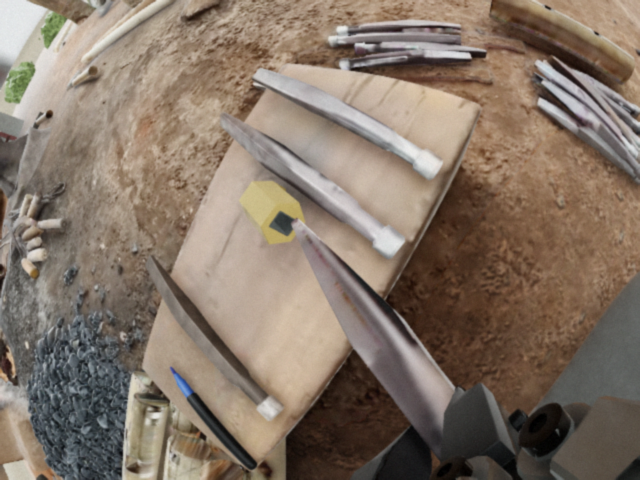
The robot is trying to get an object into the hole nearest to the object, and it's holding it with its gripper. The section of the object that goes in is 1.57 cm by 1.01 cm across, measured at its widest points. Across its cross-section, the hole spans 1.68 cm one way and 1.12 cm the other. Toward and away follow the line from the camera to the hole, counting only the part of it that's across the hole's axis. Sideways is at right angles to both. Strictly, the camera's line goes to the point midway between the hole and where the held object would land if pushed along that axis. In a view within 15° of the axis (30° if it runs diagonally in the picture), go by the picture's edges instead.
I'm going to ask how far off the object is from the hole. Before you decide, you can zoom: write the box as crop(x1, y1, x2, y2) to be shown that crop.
crop(270, 150, 400, 280)
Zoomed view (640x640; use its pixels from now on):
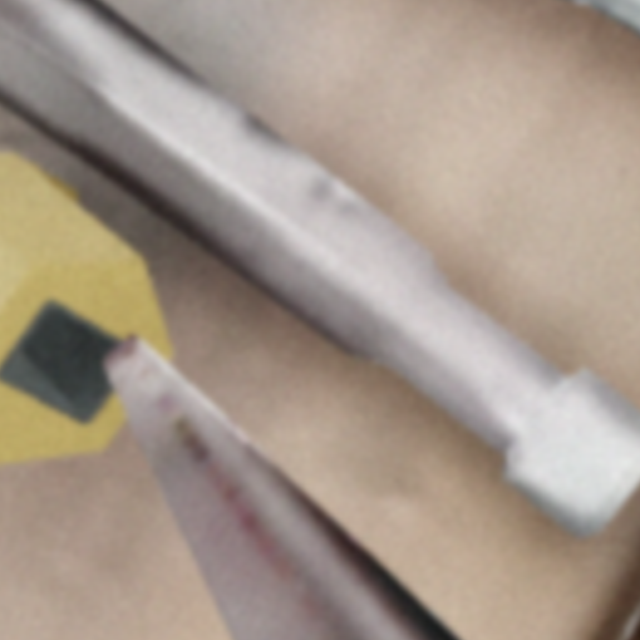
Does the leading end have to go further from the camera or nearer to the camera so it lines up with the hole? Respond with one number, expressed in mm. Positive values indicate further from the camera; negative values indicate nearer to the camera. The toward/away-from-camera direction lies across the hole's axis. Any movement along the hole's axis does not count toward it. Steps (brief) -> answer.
Leading end at (150, 378), hole at (69, 364)
Gap along the axis ≈ 19.4 mm
Pushed straight in, it lands at (75, 308)
Its miss has a component of 34.0 px nearer to the camera
Scale that way ≈ 5.62 px/mm
Offset = 34.0 / 5.62 = 6.0 mm
=> 6.0
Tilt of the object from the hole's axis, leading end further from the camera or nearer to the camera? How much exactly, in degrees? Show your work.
If it were straight, the object would be seen about 45° from end-on
It's seen about 36° from end-on
Its tail end leans 45 - 36 = 9° nearer to the camera, so its leading end points further from the camera
=> 9° further
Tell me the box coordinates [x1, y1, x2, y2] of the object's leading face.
[96, 327, 202, 427]
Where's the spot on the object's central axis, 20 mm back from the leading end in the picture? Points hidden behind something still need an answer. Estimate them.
(213, 463)
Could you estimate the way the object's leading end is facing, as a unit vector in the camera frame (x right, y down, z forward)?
[-0.40, -0.51, 0.76]
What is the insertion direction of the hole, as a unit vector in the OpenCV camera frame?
[-0.56, -0.51, 0.65]
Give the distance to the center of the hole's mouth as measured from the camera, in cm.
18.5 cm
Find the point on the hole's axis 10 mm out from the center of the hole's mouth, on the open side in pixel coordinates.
(105, 400)
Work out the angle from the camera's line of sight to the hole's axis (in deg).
42
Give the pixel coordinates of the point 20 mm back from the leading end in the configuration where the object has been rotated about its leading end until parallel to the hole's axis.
(242, 464)
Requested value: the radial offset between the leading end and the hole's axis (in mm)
8.5
